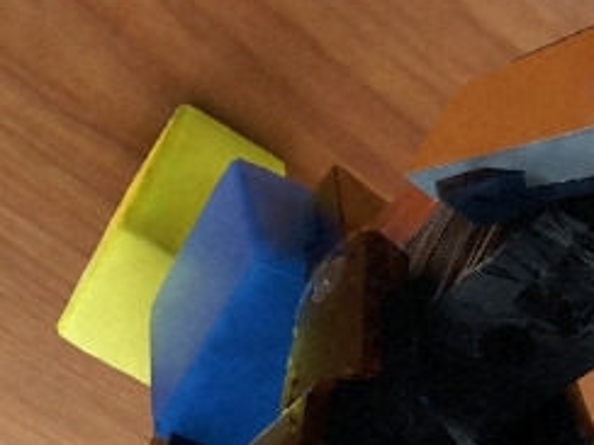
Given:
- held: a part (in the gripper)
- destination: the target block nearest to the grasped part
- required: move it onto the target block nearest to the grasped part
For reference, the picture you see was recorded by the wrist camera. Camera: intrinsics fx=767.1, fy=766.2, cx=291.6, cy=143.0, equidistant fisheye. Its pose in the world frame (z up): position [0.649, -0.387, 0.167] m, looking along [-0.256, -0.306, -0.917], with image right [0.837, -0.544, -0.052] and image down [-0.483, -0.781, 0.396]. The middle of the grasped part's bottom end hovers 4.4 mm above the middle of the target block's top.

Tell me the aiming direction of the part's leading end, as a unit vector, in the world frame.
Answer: [-0.20, 0.09, -0.98]

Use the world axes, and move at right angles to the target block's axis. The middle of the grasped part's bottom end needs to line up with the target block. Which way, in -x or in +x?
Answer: -x

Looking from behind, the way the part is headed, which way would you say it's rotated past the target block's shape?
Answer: Counterclockwise.

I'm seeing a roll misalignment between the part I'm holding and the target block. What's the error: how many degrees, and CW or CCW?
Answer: 3° CCW

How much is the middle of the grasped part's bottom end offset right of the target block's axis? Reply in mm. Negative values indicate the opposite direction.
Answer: 16.8

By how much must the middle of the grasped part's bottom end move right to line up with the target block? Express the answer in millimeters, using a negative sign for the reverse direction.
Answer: -16.8

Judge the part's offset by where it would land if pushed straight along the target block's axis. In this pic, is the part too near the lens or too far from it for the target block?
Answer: Too near

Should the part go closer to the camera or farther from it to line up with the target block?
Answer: Farther

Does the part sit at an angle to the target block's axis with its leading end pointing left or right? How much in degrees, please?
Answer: Left, 12°

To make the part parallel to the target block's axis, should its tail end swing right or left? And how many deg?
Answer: Left, 12°

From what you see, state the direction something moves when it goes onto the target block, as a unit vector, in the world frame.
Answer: [0.00, 0.00, -1.00]

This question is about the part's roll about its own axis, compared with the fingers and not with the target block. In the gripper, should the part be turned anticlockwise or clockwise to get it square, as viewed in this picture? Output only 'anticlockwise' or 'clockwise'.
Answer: clockwise

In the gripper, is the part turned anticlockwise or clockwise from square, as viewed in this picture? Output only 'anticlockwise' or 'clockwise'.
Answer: anticlockwise

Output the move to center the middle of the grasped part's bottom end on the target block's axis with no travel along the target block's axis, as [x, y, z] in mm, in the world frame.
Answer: [-26.4, -1.4, 0.0]

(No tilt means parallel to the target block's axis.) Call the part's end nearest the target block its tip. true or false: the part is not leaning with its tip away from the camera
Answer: false

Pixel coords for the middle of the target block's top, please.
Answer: (154, 324)

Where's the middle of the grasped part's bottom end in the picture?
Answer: (273, 269)

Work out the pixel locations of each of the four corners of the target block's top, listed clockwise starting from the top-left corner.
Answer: (117, 224), (268, 309), (188, 409), (51, 336)

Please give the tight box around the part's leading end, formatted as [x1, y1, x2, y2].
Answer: [145, 150, 401, 368]

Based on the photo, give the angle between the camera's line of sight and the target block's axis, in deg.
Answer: 39°

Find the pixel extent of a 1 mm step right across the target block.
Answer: 5.7

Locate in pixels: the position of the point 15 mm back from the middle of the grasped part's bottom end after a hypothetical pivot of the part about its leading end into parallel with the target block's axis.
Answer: (265, 326)

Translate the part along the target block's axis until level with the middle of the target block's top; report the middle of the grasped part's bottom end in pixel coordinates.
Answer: (275, 254)

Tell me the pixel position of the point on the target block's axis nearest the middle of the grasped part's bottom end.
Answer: (149, 339)

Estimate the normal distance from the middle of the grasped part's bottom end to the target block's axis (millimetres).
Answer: 26.4 mm

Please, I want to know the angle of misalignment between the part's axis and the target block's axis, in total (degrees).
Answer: 13°
